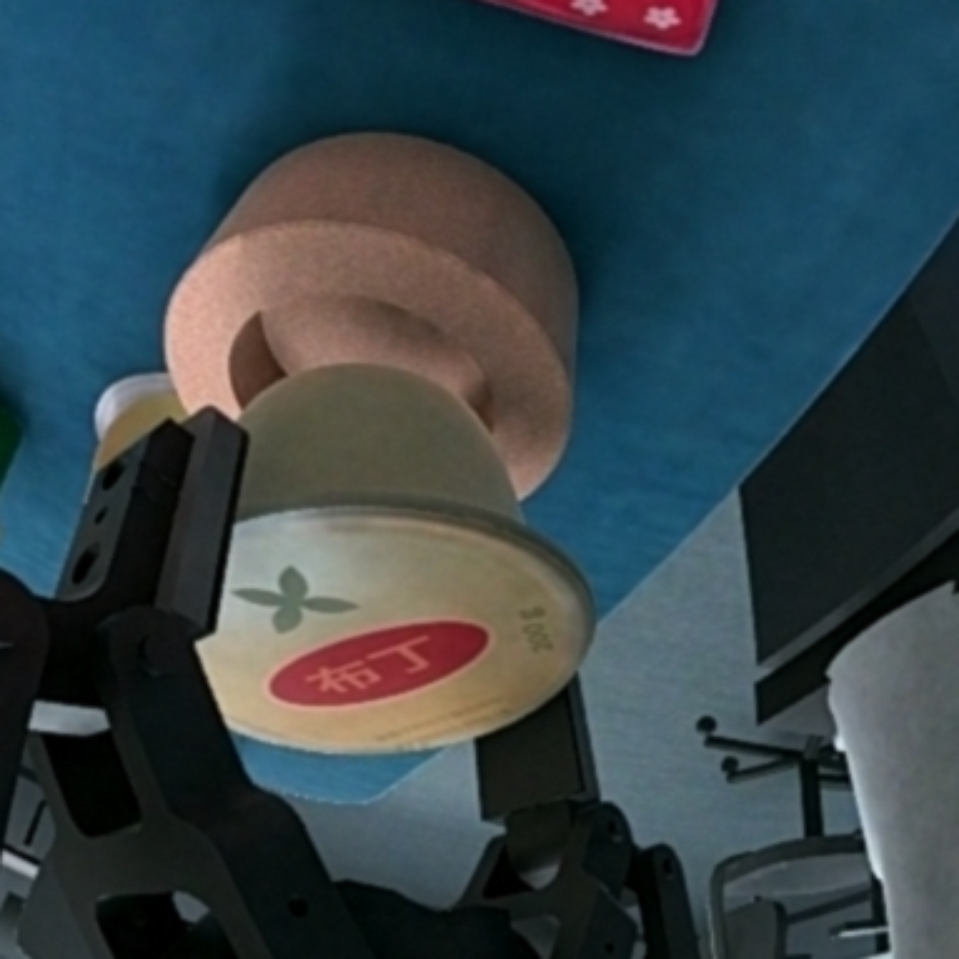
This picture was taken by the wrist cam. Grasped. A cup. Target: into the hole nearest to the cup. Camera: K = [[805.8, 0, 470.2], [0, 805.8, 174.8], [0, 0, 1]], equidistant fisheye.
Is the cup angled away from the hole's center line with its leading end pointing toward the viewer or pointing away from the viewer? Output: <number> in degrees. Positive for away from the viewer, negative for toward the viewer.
9
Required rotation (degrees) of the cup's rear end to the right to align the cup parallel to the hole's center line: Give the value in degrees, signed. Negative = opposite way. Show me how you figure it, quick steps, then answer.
Leading end at (359, 459)
50 mm back along its center line: (363, 659)
If it were straight, that would be at (291, 665)
The difference has a component of 64.3 px to the right
At about 6.01 px/mm, that's 64.3 / 6.01 = 10.7 mm
Its rear end leans asin(10.7 / 50) = 12° that way, so its leading end points to the left
=> -12
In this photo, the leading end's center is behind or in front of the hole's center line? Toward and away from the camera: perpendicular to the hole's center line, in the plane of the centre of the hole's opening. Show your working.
Leading end at (359, 459), hole at (357, 402)
Gap along the axis ≈ 19.0 mm
Pushed straight in, it lands at (379, 397)
Its miss has a component of 11.8 px toward the viewer
Scale that way ≈ 2.95 px/mm
Offset = 11.8 / 2.95 = 4.0 mm
=> In front
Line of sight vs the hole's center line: 47 degrees
